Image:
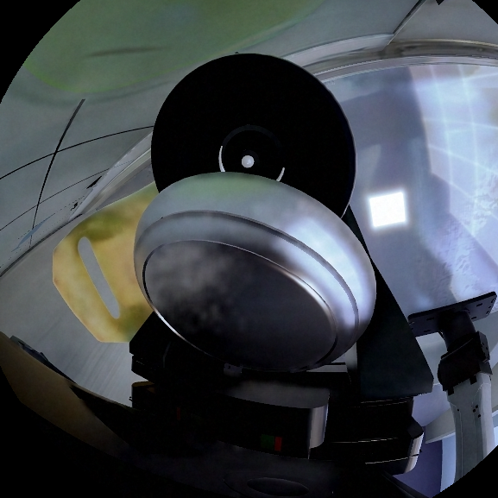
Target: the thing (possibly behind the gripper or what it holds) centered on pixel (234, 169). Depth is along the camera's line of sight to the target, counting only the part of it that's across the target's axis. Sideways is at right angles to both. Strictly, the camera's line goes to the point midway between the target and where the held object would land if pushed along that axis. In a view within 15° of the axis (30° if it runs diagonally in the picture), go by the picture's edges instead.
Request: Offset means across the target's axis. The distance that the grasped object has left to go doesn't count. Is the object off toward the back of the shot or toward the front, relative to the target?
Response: Toward the back
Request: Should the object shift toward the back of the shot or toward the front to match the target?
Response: Toward the front
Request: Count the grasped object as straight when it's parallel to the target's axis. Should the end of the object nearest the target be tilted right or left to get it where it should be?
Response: right
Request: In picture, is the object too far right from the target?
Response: Yes
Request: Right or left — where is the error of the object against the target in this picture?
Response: Right
